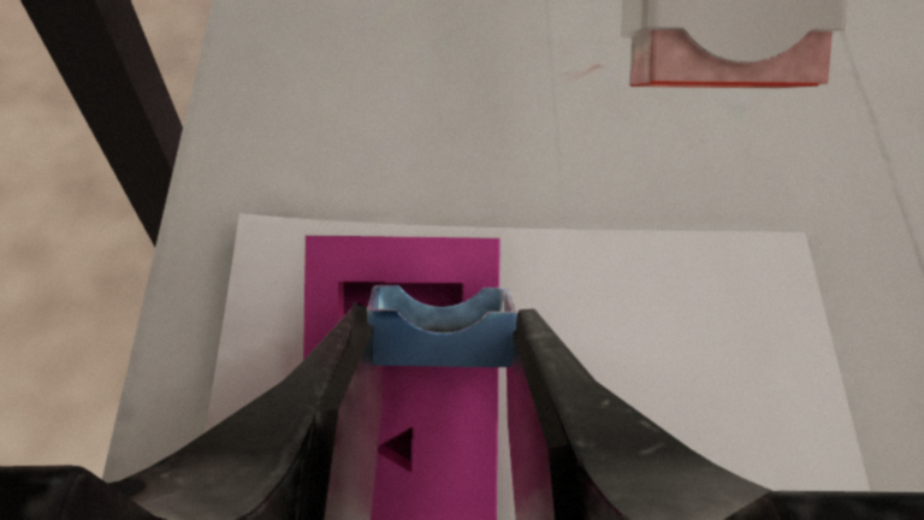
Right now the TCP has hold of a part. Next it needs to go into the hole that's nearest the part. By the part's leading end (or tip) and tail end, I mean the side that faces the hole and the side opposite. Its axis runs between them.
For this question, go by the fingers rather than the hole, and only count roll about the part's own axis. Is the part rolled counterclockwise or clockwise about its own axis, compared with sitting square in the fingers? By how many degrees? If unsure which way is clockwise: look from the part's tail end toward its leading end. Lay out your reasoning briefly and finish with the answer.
Across its leading end, its midline runs from (372, 310) to (507, 313)
Square in the fingers, that would run from (372, 311) to (507, 312)
So it's rolled about 1° clockwise
So: Clockwise, 1°
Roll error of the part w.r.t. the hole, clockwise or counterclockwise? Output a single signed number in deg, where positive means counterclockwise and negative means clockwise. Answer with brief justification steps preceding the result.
Across its leading end, its midline runs from (372, 310) to (507, 313)
Matched to the hole, that would run from (372, 311) to (507, 312)
So it's rolled about 1° clockwise
So: -1
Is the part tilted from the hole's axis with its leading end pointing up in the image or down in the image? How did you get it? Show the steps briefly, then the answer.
Leading end at (440, 311)
10 mm back along its center line: (441, 329)
If it were straight, that would be at (440, 314)
The difference has a component of 14.8 px down in the image
At about 6.17 px/mm, that's 14.8 / 6.17 = 2.4 mm
Its tail end leans asin(2.4 / 10) = 14° that way, so its leading end points up in the image
So: Up
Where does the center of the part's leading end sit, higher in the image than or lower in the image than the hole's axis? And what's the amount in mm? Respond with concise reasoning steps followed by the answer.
Leading end at (440, 311), hole at (400, 308)
Gap along the axis ≈ 18.1 mm
Pushed straight in, it lands at (440, 307)
Its miss has a component of 1.1 px up in the image
Scale that way ≈ 5.14 px/mm
Offset = 1.1 / 5.14 = 0.2 mm
So: Higher, 0.2 mm
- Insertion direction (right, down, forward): [-0.03, 0.02, 1.00]
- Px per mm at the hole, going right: 5.1
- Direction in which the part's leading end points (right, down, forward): [-0.04, -0.22, 0.97]
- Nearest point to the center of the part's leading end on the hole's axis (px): (395, 313)
